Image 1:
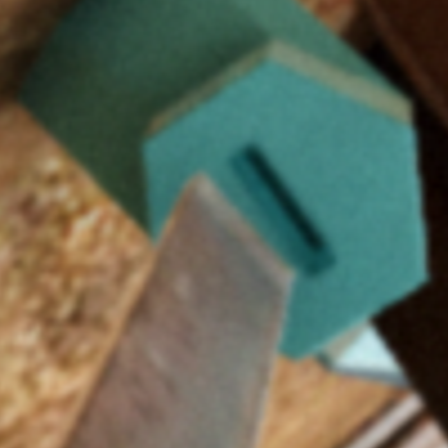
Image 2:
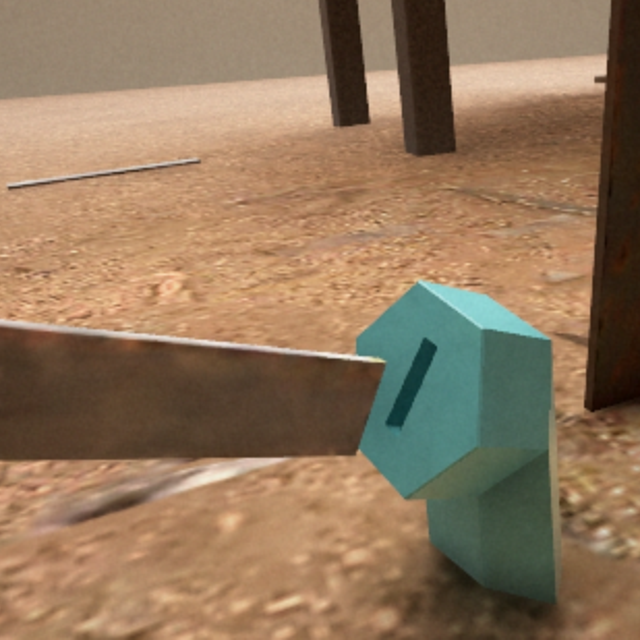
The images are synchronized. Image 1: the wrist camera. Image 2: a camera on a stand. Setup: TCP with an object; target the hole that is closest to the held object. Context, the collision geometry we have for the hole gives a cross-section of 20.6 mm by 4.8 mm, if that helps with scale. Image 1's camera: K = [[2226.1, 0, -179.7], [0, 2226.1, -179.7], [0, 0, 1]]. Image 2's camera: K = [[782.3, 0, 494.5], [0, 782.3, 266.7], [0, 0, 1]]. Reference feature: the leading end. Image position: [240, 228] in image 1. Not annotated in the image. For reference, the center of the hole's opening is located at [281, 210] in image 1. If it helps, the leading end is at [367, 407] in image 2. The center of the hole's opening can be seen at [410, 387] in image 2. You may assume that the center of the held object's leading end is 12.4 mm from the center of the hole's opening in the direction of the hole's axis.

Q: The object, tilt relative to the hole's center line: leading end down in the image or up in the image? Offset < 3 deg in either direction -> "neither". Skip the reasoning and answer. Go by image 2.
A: neither
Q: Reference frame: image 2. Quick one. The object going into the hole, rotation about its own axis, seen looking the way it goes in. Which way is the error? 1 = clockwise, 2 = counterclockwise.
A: 2
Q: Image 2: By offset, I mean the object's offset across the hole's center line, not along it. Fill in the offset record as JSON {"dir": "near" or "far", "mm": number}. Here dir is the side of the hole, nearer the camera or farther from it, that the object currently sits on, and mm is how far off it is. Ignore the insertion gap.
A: {"dir": "near", "mm": 2.3}
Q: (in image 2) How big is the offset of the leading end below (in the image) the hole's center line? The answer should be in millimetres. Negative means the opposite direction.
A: 4.5
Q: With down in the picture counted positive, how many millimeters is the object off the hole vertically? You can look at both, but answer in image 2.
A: 4.5 mm
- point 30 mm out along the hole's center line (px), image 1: [271, 259]
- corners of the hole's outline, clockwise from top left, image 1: [224, 159], [252, 141], [338, 262], [310, 280]
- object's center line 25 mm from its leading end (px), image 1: [226, 268]
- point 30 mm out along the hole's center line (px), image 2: [282, 375]
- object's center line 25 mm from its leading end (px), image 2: [247, 402]
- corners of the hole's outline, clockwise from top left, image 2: [424, 336], [438, 347], [397, 437], [384, 425]
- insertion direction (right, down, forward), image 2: [0.66, 0.18, 0.73]
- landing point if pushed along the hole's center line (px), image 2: [416, 410]
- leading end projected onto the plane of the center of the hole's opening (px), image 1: [245, 209]
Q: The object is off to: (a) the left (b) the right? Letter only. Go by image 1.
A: a
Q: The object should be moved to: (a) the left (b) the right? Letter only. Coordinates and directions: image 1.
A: b
